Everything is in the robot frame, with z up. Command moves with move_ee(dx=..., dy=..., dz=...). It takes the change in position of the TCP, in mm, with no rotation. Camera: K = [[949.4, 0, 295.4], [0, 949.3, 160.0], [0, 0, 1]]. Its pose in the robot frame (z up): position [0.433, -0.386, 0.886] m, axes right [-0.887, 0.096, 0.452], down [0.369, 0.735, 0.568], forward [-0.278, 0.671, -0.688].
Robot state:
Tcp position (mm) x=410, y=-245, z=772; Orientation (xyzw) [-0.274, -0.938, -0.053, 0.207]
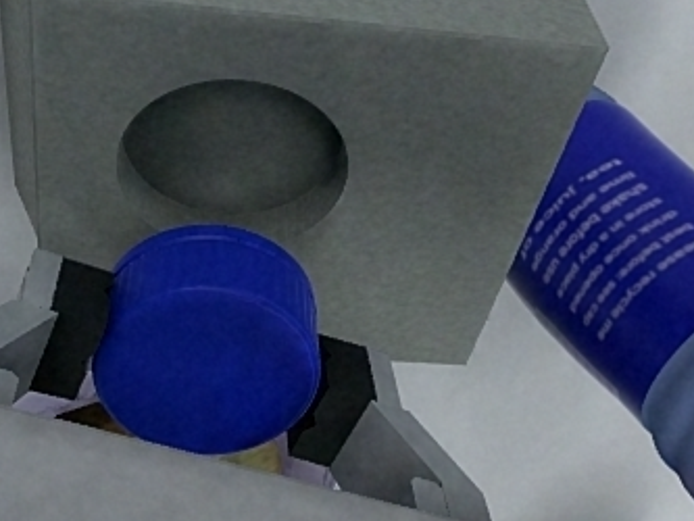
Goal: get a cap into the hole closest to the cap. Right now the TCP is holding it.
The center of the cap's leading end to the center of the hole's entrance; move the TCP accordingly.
move_ee(dx=-15, dy=-16, dz=-16)
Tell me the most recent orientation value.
[-0.274, -0.938, -0.053, 0.207]
